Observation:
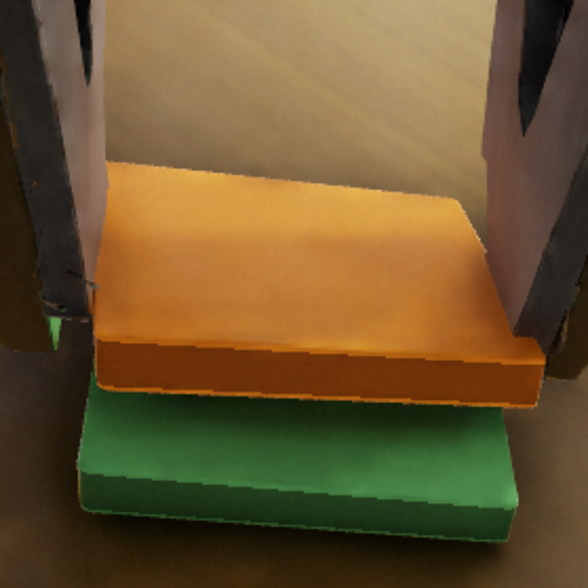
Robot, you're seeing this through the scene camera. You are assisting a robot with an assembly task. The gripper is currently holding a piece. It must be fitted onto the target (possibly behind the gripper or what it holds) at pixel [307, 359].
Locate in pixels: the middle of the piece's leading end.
(304, 304)
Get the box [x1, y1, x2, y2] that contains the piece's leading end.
[88, 207, 539, 409]
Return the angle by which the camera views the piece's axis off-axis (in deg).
65°
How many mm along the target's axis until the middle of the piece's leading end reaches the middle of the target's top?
2.3 mm
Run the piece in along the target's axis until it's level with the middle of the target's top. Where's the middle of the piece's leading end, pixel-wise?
(301, 334)
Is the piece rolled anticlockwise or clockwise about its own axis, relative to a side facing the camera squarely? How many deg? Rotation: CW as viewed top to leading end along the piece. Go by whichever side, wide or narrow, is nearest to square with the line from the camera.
Anticlockwise, 9°
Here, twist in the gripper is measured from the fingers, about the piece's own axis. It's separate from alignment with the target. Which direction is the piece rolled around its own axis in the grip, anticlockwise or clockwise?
Anticlockwise
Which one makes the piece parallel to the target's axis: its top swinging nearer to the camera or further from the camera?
Nearer
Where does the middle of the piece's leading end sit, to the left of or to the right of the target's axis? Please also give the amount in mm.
Left, 0.5 mm
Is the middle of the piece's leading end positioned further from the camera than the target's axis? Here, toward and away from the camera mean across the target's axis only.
Yes
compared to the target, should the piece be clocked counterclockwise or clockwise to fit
clockwise
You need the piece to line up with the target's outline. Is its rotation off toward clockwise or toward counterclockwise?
It's off toward counterclockwise.
